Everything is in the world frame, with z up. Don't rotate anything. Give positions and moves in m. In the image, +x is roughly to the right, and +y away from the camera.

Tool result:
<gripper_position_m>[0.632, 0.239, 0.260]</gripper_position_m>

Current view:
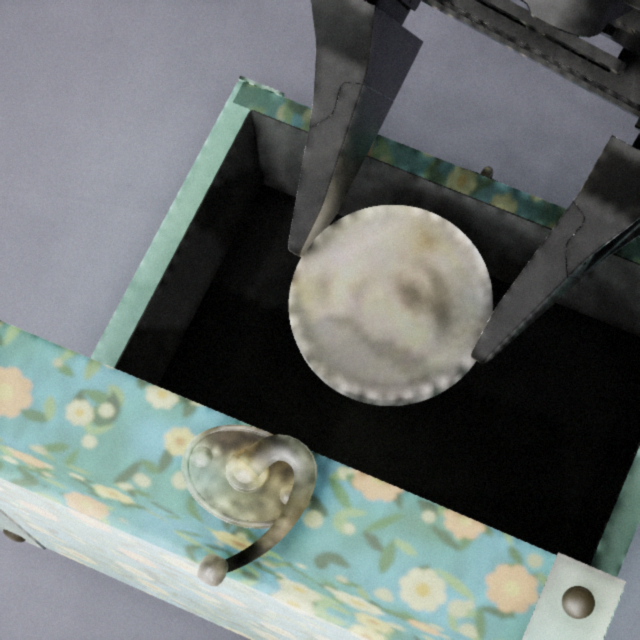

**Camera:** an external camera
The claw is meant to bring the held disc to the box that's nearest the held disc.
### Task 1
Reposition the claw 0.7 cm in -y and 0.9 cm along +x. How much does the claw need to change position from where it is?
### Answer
[0.009, -0.007, 0.000]
